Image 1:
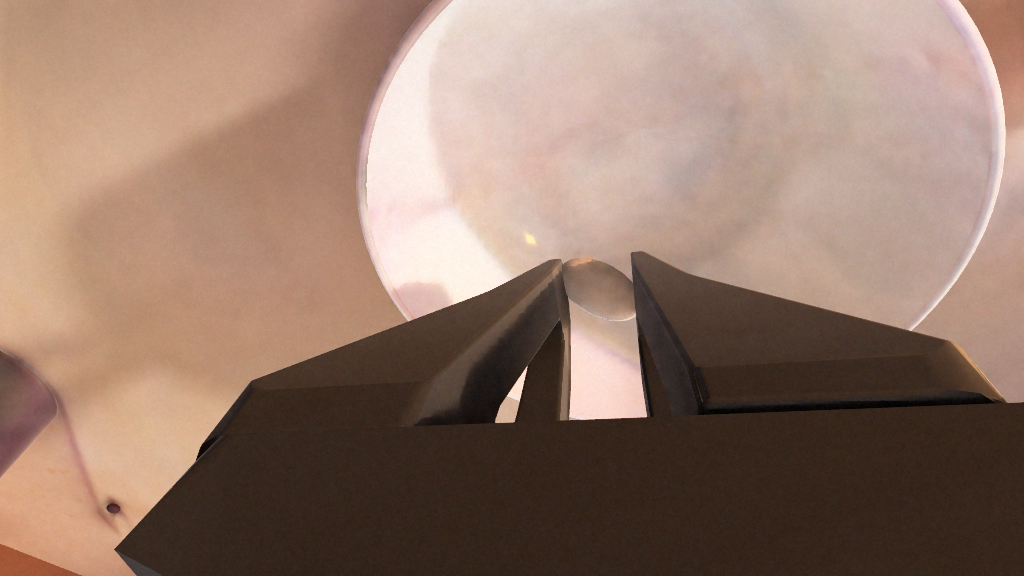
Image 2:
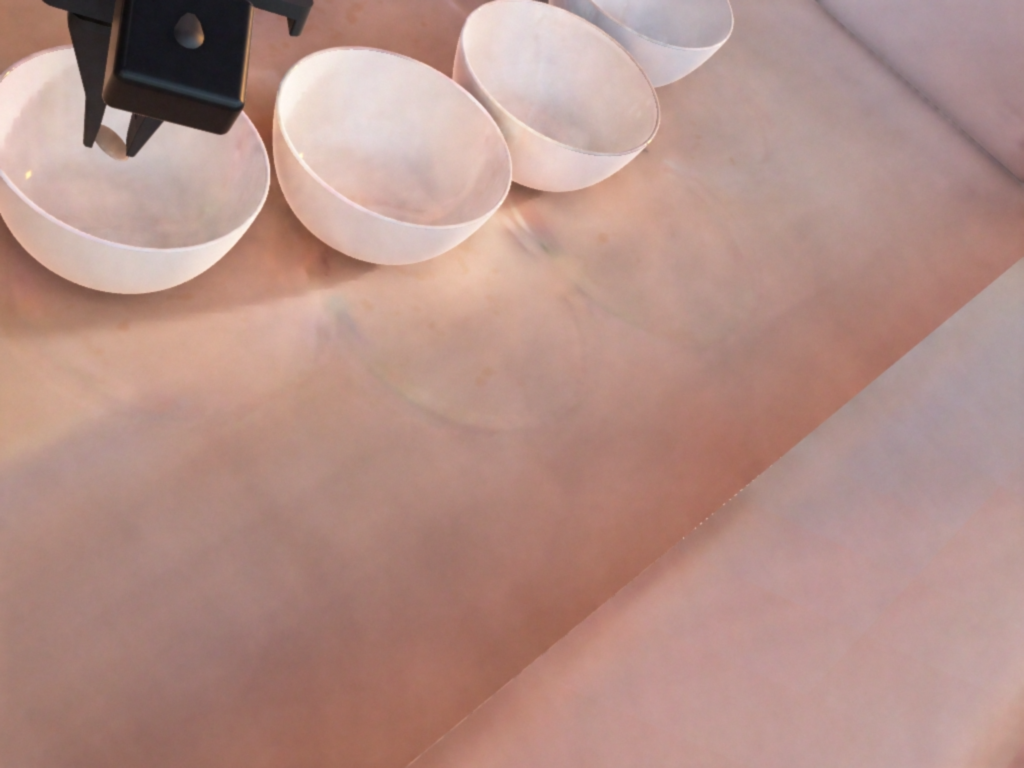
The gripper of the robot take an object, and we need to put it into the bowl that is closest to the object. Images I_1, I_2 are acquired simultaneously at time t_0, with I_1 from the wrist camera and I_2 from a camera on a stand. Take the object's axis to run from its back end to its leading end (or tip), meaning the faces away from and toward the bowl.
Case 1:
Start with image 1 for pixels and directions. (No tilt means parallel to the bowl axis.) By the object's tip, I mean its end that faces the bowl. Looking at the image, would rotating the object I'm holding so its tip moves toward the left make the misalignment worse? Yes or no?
Yes
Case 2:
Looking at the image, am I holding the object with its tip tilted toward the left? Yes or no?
Yes
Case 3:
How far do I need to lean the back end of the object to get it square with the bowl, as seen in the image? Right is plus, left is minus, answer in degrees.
-7°
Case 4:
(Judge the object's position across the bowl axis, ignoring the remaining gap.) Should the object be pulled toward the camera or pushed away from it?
pulled
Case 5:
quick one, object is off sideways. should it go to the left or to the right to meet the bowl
to the right
